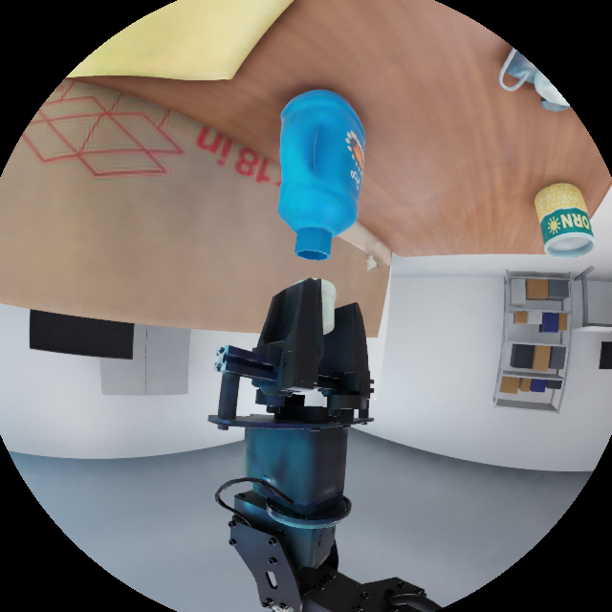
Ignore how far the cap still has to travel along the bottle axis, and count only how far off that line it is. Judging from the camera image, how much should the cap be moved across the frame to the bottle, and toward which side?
2.2 mm toward the left
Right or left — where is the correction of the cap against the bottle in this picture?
Left
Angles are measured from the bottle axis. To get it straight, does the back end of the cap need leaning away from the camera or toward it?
Away from the camera
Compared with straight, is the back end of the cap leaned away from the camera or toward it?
Toward the camera
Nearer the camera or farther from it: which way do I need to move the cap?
Nearer the camera.
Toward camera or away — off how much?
5.2 mm away from the camera.
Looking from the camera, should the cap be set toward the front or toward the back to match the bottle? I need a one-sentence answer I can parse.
It should be set toward the front.
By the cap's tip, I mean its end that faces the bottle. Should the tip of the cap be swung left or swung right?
It should be swung right.
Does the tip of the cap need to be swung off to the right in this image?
Yes.
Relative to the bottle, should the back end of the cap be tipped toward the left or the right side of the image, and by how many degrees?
Toward the left side, 7 degrees
